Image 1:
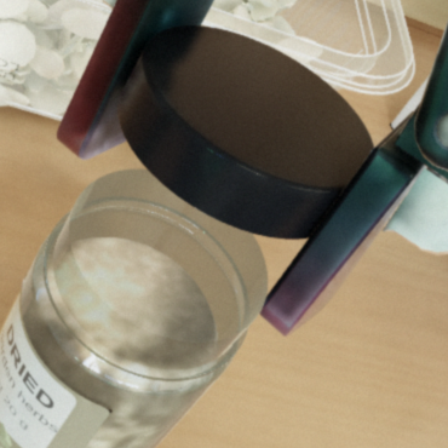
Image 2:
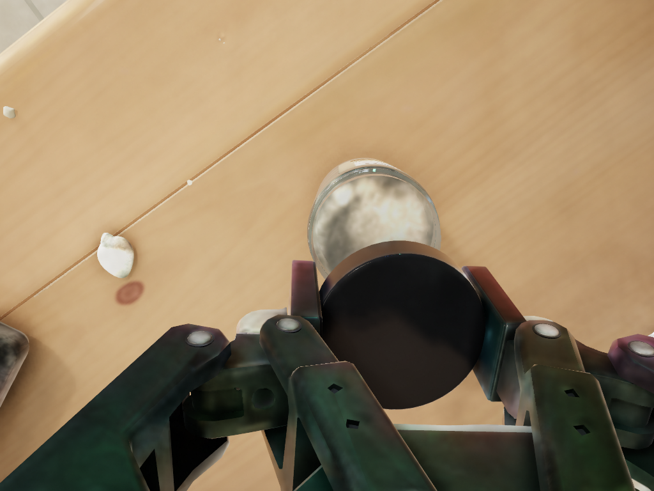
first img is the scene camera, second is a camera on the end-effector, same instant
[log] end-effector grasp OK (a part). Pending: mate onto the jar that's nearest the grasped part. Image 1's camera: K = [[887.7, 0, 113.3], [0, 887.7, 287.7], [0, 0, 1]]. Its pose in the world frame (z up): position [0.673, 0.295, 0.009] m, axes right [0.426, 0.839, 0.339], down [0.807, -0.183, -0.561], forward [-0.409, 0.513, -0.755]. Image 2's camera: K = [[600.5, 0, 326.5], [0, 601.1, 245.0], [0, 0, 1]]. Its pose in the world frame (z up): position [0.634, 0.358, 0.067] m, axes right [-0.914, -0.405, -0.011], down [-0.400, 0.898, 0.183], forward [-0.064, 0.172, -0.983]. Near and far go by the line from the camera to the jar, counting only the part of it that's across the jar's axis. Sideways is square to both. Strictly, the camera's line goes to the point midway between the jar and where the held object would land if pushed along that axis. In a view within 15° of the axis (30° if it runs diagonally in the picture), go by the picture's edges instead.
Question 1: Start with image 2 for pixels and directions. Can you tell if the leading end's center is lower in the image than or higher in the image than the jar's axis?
Lower
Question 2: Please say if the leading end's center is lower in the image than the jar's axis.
Yes
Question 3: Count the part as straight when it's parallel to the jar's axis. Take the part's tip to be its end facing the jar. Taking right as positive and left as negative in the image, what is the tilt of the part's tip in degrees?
-3.5°
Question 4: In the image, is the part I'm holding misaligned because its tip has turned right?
No
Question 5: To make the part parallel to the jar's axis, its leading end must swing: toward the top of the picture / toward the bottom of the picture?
Down
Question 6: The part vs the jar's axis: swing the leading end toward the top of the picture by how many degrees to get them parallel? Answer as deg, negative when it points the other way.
-7.6
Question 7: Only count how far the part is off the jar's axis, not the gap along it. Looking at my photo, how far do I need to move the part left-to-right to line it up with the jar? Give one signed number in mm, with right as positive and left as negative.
-4.6 mm
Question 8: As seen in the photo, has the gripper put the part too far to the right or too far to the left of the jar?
It has put it too far to the right.
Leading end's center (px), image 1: [233, 150]
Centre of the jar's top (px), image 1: [171, 250]
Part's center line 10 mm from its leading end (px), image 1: [260, 104]
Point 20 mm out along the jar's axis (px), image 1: [224, 170]
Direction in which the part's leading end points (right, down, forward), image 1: [-0.37, 0.66, 0.65]
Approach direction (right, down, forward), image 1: [-0.34, 0.56, 0.75]
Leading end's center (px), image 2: [394, 317]
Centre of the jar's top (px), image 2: [376, 240]
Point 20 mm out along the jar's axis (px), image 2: [381, 255]
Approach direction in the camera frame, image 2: [0.01, -0.18, 0.98]
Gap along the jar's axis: 0.88 cm
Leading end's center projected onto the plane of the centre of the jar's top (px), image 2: [391, 308]
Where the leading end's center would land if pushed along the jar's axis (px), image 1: [211, 184]
